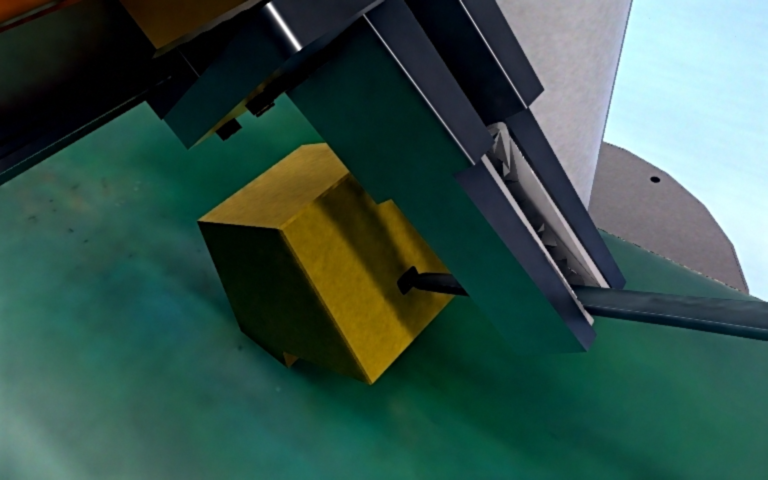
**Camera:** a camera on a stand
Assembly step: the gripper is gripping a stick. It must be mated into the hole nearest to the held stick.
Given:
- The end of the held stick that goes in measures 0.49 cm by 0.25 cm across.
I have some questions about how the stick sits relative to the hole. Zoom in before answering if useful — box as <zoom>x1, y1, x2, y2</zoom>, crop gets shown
<zoom>390, 220, 490, 320</zoom>
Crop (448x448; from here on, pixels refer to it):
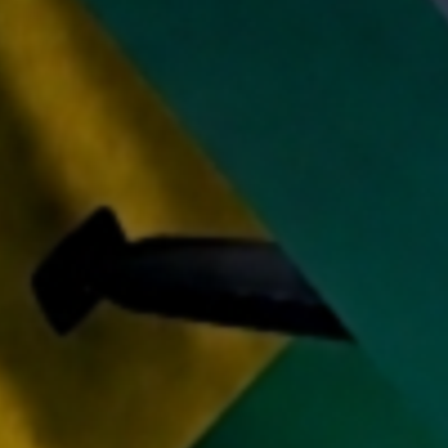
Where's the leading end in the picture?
[87, 268]
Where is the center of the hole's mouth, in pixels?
[83, 269]
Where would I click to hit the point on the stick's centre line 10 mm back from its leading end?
[237, 285]
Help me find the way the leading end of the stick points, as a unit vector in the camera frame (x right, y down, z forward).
[-0.71, -0.04, 0.71]
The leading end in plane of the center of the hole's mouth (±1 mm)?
yes
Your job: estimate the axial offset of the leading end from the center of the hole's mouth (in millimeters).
0
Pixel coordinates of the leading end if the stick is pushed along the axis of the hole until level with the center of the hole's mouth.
[82, 267]
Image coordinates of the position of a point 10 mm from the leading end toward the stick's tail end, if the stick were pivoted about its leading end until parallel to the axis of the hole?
[225, 291]
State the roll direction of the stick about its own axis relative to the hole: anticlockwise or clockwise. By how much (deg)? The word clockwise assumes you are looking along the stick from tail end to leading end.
0°
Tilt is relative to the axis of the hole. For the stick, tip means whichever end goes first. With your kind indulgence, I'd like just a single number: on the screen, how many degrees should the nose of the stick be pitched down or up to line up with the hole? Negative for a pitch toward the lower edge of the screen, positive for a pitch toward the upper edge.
+2°
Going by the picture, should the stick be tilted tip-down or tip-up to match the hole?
tip-up
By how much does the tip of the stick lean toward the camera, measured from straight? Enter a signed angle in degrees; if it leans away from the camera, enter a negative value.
5°
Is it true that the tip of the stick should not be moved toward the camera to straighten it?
Yes
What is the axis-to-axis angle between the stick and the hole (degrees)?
5
